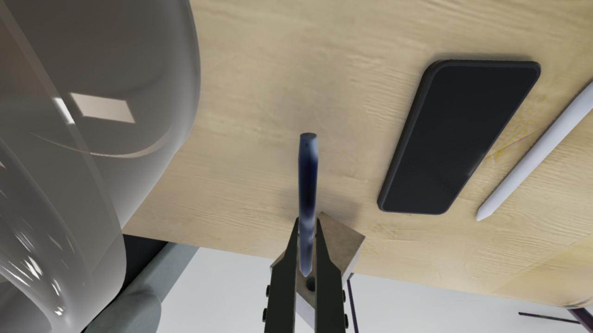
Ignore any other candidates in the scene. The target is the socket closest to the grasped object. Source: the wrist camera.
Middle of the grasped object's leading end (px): (305, 275)
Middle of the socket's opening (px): (312, 284)
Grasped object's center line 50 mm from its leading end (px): (306, 242)
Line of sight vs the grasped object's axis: 25°
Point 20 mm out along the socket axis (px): (313, 273)
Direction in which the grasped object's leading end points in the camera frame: [0.02, 0.84, 0.55]
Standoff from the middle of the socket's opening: 11.8 mm
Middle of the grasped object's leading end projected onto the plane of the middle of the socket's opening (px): (305, 281)
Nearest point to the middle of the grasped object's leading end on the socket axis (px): (312, 278)
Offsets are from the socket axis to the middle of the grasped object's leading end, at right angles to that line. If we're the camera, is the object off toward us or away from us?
away from us
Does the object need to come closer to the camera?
Yes.
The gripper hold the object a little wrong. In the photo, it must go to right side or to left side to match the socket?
Right side
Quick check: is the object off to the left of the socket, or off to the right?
It's off to the left.
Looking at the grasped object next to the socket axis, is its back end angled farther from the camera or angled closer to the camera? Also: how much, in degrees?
Farther, 1°
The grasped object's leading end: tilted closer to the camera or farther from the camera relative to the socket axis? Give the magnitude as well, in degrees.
Closer, 1°
